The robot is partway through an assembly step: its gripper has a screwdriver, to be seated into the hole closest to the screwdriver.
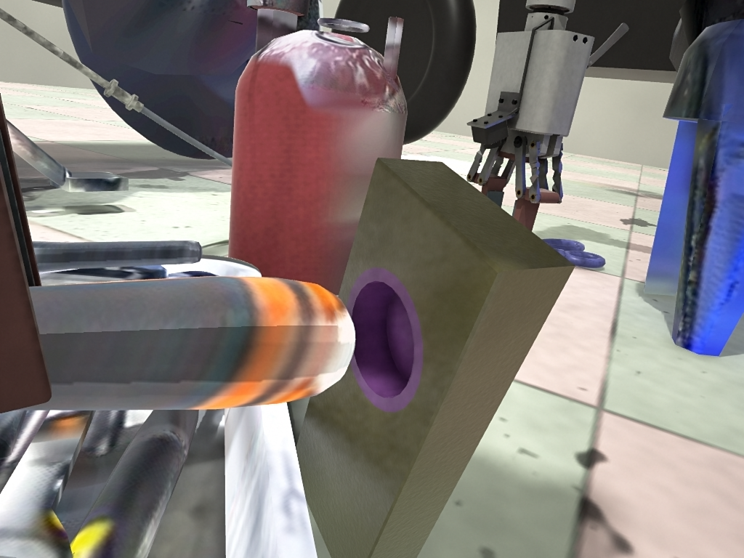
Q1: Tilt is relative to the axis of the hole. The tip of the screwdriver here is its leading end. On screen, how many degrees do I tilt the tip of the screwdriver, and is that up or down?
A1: 5°, up
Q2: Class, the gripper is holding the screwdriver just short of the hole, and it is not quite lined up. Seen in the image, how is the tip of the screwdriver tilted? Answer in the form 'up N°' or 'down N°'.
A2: down 5°
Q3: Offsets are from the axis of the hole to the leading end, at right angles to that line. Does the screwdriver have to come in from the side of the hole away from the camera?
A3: Yes
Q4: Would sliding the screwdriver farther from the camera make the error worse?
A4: Yes
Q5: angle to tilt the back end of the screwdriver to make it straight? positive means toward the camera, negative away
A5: -3°
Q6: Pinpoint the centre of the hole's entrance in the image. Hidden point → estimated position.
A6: x=379, y=339
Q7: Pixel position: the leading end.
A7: x=343, y=337
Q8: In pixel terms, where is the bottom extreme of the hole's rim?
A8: x=387, y=398
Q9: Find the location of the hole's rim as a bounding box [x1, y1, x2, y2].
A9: [351, 280, 413, 398]
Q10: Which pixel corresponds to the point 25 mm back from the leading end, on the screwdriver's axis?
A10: x=243, y=340
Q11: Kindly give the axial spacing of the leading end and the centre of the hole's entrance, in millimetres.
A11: 8
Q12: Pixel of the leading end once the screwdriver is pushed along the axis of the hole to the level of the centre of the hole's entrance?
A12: x=373, y=333
